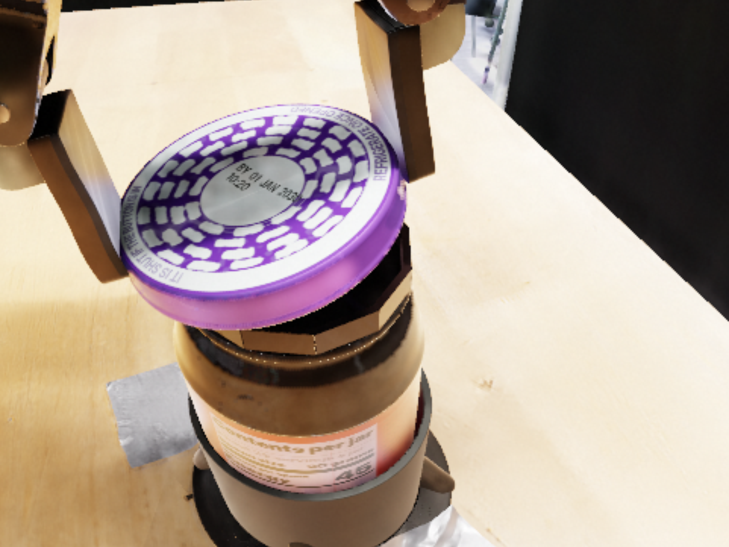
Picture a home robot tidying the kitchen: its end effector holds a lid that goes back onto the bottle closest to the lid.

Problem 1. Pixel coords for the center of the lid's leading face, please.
(260, 212)

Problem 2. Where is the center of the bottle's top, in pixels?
(292, 241)

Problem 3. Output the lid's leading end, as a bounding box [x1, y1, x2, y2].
[126, 128, 407, 331]

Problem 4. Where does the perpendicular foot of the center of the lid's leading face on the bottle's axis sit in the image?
(289, 199)

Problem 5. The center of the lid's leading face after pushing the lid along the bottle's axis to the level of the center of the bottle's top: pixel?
(265, 255)

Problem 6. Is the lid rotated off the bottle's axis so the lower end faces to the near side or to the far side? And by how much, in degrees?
far side, 1 deg

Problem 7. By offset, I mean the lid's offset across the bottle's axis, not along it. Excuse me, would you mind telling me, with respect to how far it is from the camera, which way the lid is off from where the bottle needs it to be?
Too near the camera

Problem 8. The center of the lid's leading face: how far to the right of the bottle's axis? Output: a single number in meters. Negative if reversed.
-0.007

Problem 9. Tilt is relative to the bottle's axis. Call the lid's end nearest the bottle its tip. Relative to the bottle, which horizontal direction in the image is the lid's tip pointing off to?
Right

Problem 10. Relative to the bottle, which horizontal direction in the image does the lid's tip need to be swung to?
Left
